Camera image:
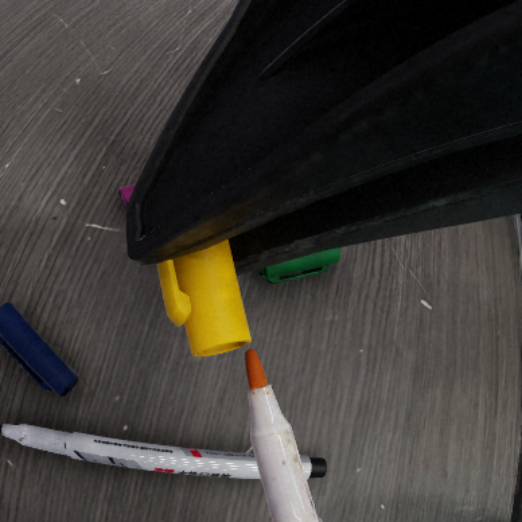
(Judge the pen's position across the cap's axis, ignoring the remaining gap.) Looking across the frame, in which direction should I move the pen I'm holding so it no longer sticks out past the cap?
To the left.
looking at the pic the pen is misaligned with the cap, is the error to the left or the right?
to the right
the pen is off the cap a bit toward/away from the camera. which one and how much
away, 5 mm
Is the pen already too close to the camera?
No
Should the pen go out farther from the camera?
No
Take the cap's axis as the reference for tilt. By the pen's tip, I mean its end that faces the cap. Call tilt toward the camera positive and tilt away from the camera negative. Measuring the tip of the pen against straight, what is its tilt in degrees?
+4°
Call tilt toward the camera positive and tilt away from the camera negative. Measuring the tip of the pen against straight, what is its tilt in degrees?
+4°
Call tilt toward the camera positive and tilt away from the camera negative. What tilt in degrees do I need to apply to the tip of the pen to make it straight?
-4°
